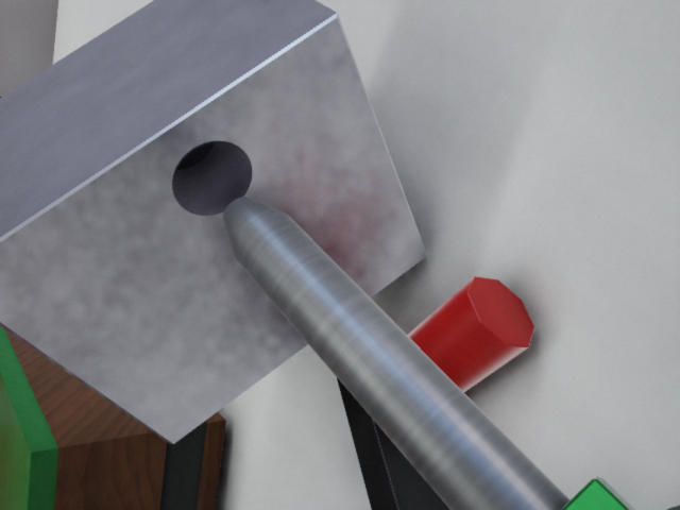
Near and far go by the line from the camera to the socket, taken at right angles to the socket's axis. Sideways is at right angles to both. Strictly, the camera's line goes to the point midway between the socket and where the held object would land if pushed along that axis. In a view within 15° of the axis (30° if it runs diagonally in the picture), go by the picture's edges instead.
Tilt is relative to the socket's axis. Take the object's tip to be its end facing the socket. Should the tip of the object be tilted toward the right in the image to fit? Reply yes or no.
yes
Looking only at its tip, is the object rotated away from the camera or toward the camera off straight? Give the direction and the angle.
Toward the camera, 11°
